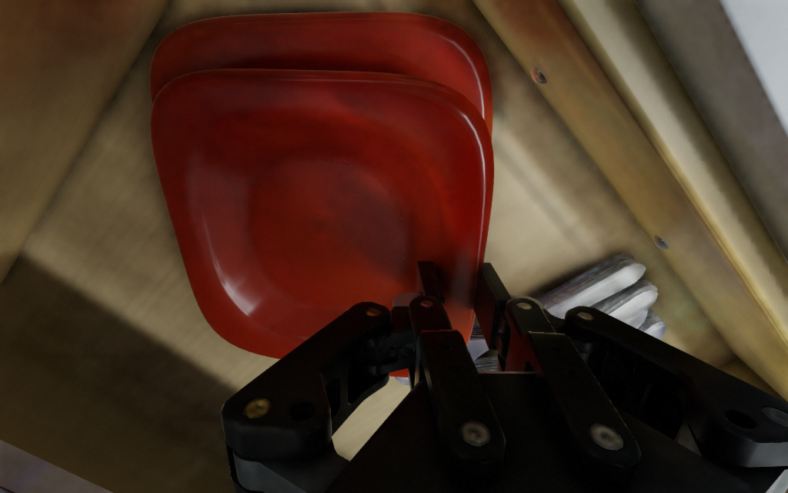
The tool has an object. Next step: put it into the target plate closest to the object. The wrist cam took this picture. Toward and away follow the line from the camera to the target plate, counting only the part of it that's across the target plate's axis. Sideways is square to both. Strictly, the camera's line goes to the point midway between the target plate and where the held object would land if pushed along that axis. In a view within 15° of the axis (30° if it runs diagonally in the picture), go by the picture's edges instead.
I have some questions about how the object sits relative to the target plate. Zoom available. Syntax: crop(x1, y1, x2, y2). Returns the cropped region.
crop(30, 0, 490, 460)
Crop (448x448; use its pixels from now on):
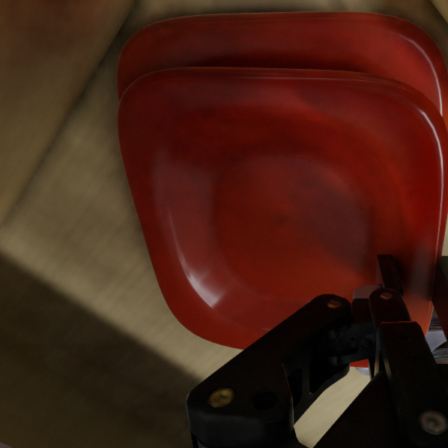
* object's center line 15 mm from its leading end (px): (278, 245)

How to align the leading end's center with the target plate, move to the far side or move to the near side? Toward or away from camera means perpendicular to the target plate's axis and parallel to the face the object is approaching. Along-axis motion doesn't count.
near side

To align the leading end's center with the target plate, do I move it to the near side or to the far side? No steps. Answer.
near side

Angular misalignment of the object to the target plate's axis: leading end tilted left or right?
right
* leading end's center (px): (289, 231)

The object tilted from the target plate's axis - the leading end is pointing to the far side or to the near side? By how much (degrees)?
near side, 4°
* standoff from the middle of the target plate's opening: 10.0 mm

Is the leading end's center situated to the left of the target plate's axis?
no

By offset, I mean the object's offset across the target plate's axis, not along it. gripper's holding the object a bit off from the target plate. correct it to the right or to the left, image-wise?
to the left
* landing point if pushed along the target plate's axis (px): (293, 223)
